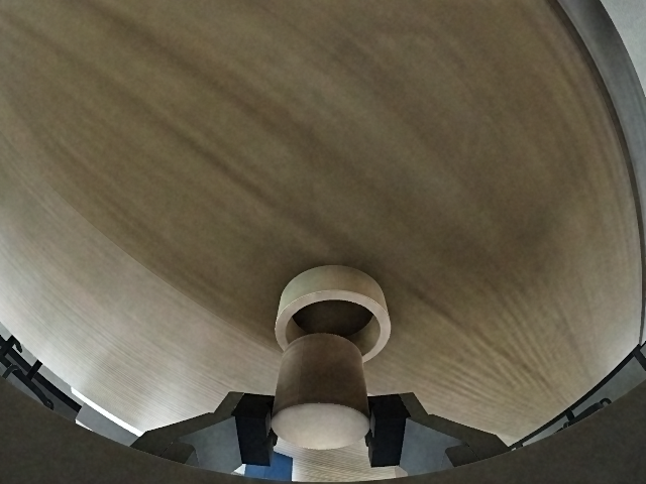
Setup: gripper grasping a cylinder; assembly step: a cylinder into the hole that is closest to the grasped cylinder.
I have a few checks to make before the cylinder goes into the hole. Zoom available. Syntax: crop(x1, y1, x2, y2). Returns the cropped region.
crop(210, 230, 450, 470)
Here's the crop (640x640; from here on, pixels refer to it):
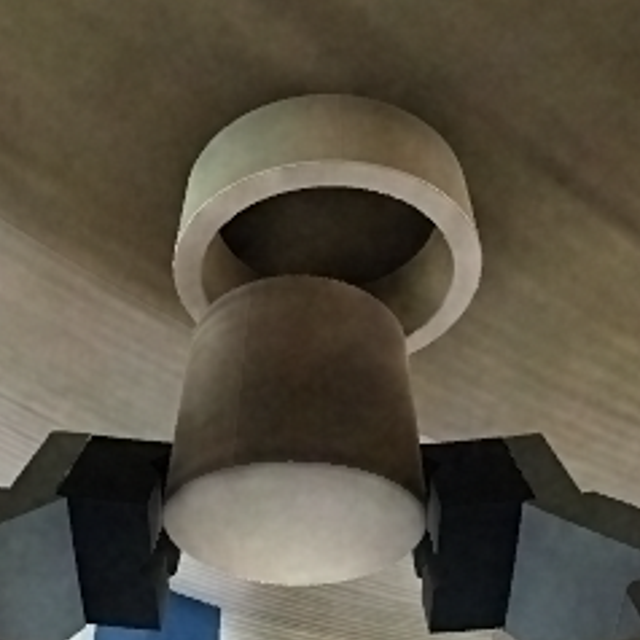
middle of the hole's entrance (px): x=328, y=283
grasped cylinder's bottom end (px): x=298, y=351
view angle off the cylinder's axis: 46°
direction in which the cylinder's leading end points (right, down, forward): [0.01, -0.37, 0.93]
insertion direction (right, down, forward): [0.01, -0.47, 0.88]
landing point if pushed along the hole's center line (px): x=298, y=334
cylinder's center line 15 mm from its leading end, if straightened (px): x=297, y=444

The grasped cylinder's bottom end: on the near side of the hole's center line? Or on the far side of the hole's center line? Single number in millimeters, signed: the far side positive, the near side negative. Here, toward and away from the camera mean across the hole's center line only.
10.7

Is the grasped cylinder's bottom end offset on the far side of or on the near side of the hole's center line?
far side

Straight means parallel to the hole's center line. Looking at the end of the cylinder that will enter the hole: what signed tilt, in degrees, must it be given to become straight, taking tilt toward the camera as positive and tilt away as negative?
6°

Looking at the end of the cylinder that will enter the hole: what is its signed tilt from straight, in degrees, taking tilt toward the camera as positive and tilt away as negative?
-6°
